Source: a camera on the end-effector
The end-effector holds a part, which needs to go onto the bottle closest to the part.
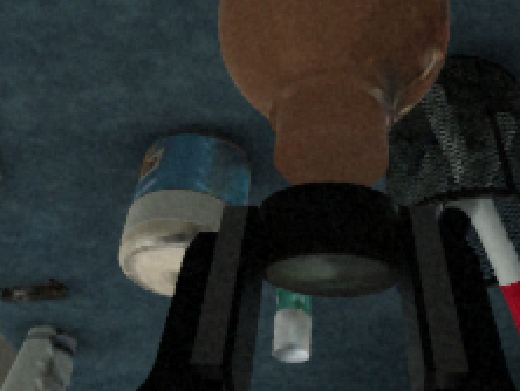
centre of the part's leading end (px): (329, 209)
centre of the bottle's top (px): (331, 161)
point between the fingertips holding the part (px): (328, 261)
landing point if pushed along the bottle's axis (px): (329, 169)
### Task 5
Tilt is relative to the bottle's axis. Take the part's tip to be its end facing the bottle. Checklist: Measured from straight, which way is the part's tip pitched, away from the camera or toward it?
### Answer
The tip is pitched 9° toward the camera.
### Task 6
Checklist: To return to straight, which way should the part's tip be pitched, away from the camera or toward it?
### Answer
The tip should be pitched 9° away from the camera.
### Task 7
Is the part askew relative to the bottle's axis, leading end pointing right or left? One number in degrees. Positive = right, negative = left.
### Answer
0
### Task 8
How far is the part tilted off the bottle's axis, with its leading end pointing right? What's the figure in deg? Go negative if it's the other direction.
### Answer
0
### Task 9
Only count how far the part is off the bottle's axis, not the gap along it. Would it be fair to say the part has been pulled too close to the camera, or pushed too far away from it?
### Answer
pushed
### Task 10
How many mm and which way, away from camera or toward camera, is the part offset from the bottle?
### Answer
2.9 mm away from the camera.
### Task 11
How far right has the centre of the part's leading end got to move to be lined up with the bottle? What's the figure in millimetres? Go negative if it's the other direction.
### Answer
0.5
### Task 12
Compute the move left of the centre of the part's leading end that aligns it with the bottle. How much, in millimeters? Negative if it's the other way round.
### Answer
-0.5
